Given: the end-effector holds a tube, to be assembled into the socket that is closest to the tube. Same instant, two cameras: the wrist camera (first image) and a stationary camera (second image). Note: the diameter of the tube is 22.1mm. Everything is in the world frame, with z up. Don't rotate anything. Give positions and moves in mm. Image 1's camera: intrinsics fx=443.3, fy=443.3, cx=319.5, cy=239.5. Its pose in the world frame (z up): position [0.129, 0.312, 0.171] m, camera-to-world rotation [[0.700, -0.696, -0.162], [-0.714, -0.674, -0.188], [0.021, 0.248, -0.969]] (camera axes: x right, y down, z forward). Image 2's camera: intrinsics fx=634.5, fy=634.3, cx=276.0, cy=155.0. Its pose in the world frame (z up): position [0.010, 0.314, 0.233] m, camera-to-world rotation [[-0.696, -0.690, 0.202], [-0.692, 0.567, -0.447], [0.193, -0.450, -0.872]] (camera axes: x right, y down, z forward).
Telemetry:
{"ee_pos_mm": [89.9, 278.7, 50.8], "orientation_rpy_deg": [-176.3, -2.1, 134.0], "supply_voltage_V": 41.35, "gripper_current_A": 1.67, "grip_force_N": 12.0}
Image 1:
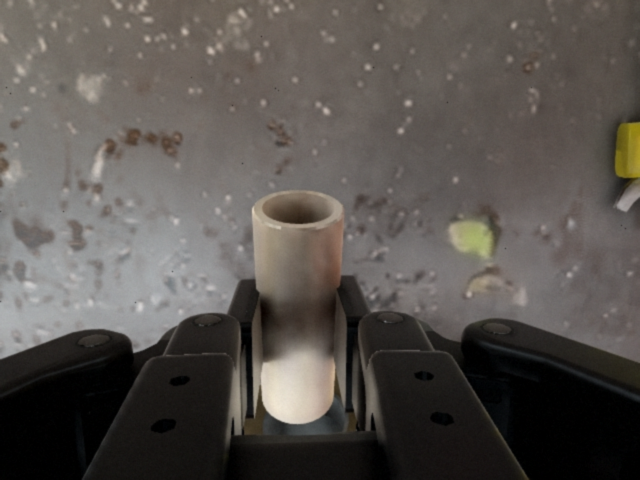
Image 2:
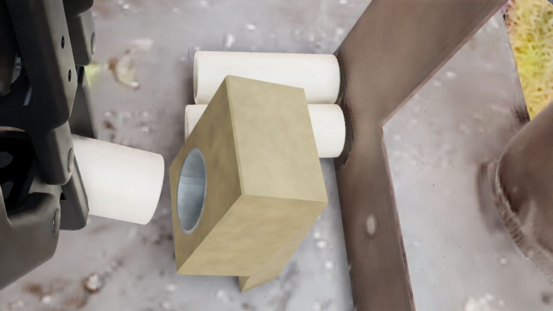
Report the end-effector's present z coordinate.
50.8
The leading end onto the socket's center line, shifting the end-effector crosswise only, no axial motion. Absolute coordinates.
[90.6, 278.2, 50.7]
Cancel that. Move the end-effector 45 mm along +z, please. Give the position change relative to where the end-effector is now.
[0.0, 0.0, 45.0]
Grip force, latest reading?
12.0 N
